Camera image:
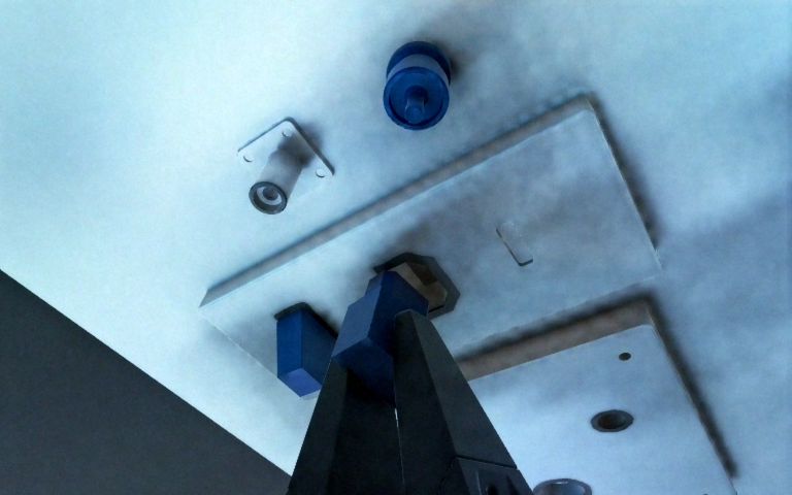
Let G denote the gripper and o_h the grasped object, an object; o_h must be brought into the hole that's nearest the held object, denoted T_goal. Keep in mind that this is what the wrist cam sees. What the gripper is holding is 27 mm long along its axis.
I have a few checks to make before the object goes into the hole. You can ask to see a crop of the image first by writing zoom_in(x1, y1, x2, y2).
zoom_in(310, 190, 520, 400)
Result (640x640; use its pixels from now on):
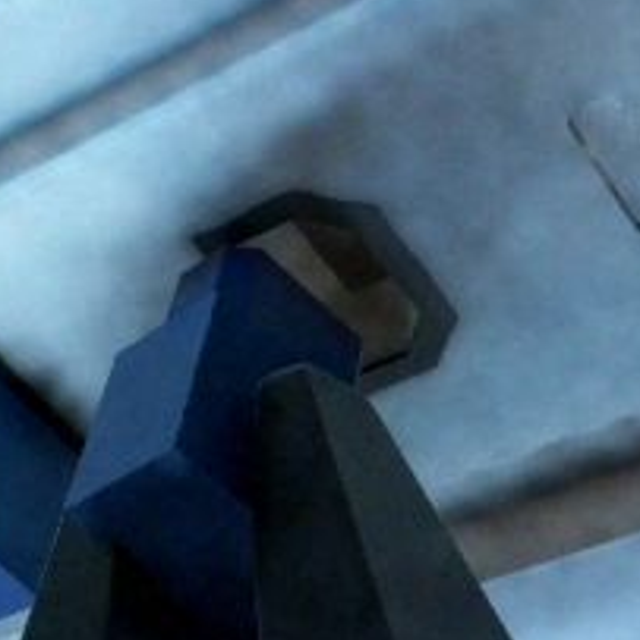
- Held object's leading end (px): [279, 314]
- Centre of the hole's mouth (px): [340, 295]
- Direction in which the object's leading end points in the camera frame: [0.16, -0.60, 0.79]
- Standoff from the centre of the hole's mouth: 3.5 mm
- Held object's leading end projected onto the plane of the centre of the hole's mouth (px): [282, 287]
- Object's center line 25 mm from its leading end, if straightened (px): [256, 553]
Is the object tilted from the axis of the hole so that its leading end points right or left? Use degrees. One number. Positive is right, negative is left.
5
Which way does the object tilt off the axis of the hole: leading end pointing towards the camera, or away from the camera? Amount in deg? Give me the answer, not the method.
Away, 1 degree
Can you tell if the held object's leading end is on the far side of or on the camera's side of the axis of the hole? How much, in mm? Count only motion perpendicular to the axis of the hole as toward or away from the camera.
Camera's side, 0.4 mm
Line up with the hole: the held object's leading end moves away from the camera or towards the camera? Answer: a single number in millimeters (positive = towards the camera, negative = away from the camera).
-0.4
